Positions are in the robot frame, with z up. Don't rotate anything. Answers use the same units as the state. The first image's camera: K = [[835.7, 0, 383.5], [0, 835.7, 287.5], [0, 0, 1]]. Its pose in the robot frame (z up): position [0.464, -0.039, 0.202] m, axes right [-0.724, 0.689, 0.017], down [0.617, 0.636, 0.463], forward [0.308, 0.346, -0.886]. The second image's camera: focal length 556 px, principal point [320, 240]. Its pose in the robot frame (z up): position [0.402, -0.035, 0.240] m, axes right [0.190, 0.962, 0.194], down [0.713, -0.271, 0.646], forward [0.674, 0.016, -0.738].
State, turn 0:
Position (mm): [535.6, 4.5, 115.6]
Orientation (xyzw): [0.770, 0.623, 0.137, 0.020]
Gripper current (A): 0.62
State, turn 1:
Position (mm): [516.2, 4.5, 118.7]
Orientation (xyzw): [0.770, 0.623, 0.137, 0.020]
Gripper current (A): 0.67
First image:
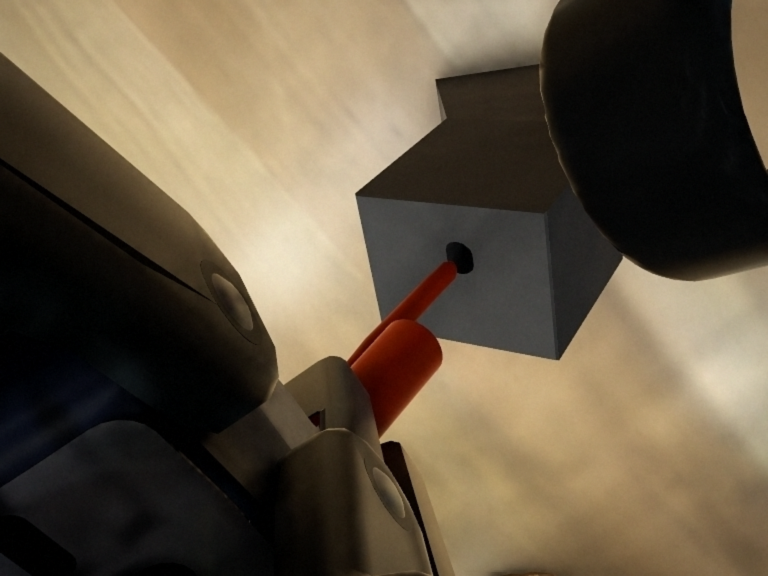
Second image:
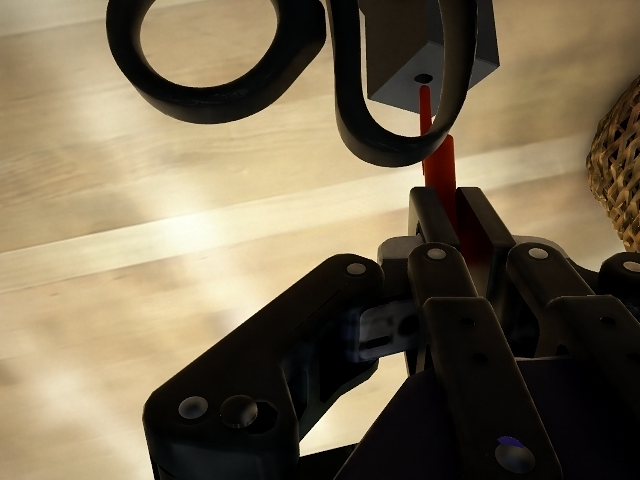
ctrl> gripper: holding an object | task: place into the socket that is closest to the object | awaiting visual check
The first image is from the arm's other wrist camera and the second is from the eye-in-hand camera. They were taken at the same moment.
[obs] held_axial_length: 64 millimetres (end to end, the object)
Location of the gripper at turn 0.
[535.6, 4.5, 115.6]

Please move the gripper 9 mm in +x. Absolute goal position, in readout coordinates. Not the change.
[525.2, 4.5, 118.7]

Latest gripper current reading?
0.67 A
